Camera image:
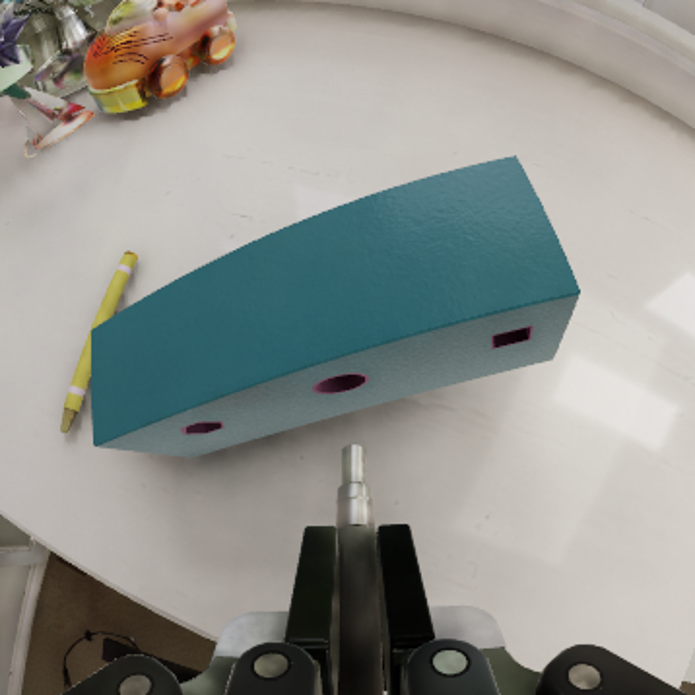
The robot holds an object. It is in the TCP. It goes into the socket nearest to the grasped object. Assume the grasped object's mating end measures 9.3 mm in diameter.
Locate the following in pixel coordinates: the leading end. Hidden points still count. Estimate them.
x=353, y=449

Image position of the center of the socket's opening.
x=340, y=384

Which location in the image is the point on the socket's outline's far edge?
x=342, y=391

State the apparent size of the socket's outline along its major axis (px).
51

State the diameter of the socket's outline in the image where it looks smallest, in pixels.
16

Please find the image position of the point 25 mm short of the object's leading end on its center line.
x=356, y=542

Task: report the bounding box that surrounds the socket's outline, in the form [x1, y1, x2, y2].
[315, 374, 365, 393]

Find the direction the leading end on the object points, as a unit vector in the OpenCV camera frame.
[-0.03, -0.90, 0.43]

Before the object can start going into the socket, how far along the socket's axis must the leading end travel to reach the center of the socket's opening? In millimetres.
17.9 mm

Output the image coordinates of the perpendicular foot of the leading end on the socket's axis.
x=353, y=448

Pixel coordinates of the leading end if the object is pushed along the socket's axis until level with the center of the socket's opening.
x=340, y=384

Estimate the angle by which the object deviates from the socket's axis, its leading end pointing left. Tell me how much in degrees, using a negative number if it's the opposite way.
-8.4

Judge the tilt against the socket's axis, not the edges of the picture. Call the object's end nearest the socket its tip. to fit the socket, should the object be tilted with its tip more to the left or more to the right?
left

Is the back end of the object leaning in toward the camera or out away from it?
toward

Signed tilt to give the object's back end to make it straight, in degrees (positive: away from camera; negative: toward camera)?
+18.3°
